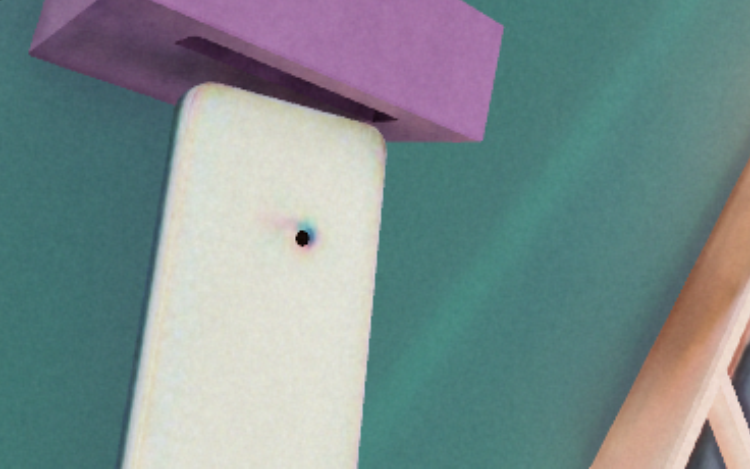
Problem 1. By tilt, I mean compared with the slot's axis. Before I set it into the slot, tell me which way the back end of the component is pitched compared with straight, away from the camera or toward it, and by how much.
Toward the camera by 2.3°
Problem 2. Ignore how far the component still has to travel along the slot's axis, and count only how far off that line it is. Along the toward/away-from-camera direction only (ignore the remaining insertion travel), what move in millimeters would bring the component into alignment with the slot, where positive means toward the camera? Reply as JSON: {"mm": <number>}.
{"mm": 7.6}
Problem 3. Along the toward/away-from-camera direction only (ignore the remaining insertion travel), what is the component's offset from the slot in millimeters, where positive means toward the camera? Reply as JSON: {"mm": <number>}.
{"mm": -7.6}
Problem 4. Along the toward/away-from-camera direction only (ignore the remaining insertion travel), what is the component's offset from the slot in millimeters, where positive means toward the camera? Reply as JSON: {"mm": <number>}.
{"mm": -7.6}
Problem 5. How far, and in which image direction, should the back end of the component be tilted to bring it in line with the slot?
6.0° to the left
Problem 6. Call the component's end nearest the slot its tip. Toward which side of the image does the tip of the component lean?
Left
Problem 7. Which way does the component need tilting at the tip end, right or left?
Right
